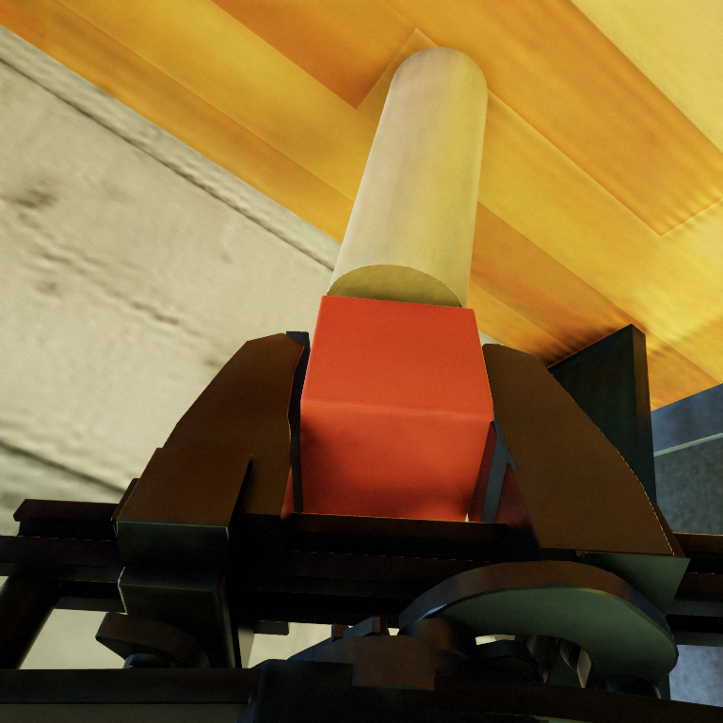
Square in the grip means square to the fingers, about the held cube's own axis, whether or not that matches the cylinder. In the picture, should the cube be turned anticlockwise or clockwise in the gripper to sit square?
anticlockwise

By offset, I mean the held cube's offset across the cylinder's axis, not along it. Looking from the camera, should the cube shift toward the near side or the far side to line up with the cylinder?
Near side

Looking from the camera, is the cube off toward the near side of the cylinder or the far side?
Far side

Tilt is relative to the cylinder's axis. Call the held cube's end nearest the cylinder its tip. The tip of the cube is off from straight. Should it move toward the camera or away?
toward

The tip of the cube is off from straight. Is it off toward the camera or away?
away

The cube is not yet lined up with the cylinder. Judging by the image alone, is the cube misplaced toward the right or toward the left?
Toward the right

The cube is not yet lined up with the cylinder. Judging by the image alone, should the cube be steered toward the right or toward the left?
Toward the left

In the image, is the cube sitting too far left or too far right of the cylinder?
Right

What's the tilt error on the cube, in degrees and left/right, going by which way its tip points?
6° left

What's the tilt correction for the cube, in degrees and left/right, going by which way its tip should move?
6° right

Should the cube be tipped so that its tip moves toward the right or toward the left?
Its tip should move toward the right.
